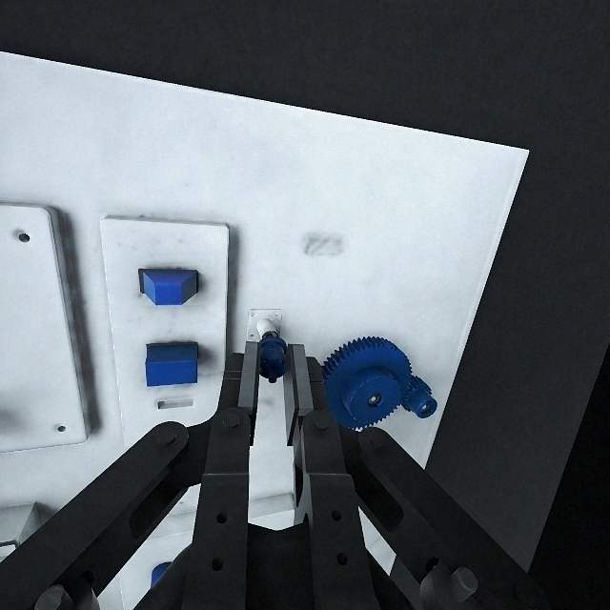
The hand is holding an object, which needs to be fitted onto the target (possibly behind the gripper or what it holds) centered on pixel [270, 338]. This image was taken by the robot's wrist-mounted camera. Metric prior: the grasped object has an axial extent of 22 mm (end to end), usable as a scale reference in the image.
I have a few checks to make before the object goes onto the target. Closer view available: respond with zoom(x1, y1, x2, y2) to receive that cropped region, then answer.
zoom(220, 300, 320, 400)
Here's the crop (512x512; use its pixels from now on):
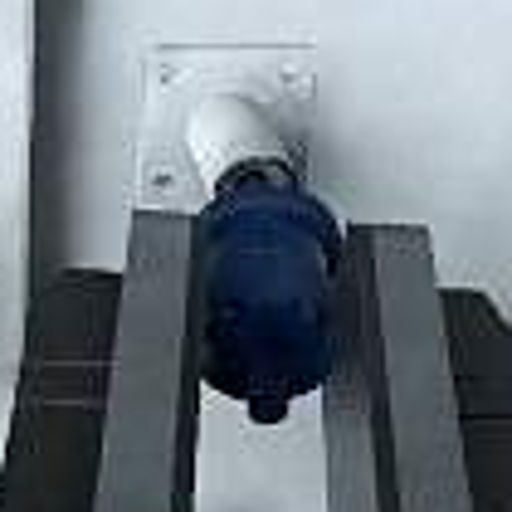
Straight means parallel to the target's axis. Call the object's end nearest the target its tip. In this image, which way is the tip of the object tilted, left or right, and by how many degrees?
Right, 14 degrees
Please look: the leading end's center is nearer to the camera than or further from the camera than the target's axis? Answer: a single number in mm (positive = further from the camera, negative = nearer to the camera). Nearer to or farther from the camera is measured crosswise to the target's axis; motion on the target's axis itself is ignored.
3.3
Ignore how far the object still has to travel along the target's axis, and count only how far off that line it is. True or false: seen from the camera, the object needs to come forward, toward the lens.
True
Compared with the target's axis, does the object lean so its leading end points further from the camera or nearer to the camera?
nearer
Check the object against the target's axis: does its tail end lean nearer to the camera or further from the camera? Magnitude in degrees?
7° further
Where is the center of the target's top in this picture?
(257, 197)
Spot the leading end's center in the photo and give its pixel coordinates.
(264, 240)
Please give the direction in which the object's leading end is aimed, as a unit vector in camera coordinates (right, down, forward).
[-0.10, -0.56, 0.83]
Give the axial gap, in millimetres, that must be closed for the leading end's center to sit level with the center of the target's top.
2.1 mm
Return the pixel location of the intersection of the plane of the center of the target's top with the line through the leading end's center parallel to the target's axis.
(259, 229)
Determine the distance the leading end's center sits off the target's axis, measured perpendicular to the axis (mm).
3.4
